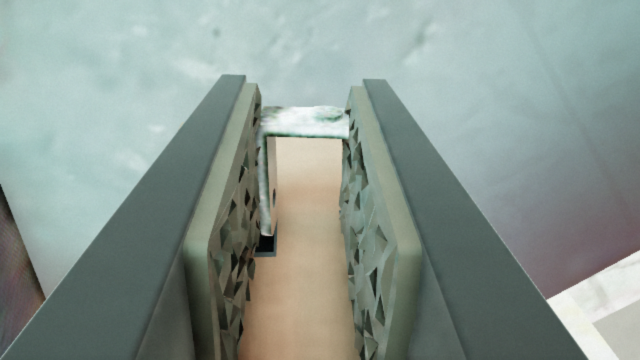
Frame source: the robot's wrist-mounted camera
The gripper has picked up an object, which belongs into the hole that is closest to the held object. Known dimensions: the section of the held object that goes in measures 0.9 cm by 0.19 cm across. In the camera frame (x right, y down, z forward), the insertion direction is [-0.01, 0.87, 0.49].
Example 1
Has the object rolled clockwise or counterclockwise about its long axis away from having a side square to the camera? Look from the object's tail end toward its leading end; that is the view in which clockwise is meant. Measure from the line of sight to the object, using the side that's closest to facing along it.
Clockwise

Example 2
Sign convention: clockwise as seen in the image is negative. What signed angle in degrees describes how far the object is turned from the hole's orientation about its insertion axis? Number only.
-7

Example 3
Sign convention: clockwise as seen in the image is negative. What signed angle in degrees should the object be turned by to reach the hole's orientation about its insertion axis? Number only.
7

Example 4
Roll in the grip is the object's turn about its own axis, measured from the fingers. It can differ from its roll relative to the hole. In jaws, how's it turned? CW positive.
+5°

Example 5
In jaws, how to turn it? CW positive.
-5°
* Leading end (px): (270, 226)
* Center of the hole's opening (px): (262, 233)
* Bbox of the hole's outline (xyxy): [247, 215, 275, 252]
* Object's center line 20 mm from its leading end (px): (265, 126)
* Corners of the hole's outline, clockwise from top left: (252, 216), (275, 215), (273, 251), (247, 252)
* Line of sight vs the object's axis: 56 deg
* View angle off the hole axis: 54 deg
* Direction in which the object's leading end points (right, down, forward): [-0.01, 0.88, 0.48]
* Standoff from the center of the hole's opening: 1 mm
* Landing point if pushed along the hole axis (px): (270, 232)
